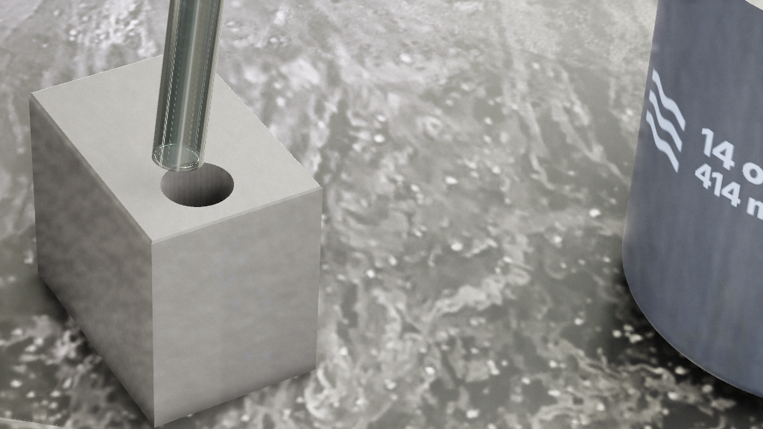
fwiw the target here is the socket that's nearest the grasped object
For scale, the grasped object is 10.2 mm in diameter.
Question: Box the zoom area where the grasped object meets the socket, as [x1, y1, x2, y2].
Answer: [60, 10, 310, 260]
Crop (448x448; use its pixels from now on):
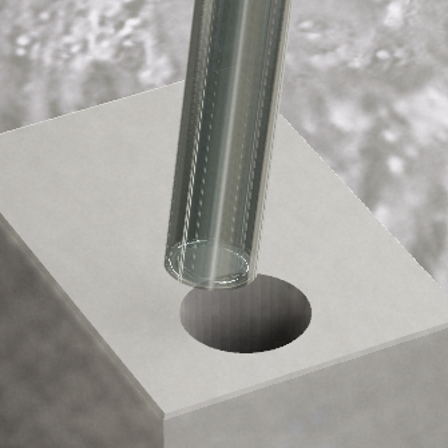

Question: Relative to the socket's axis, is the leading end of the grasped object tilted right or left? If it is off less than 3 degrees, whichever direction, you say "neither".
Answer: Left

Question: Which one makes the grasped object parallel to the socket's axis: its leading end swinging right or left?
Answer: Right

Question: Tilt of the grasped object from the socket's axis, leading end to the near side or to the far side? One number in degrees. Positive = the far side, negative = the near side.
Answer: -5

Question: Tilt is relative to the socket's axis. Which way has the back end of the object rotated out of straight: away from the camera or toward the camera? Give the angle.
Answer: Away from the camera, 5°

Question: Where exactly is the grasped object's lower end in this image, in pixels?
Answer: (210,265)

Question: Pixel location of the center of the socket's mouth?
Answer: (245,312)

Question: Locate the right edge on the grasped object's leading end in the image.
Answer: (257,270)

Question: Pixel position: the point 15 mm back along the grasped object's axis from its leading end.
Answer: (225,145)

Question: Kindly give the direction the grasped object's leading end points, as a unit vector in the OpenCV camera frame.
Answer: [-0.15, 0.83, 0.53]

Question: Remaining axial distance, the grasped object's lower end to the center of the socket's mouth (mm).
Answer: 6.4 mm

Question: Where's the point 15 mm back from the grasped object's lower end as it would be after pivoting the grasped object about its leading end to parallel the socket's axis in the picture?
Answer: (209,152)

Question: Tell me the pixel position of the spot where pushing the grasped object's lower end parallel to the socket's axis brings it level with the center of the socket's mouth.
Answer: (210,312)
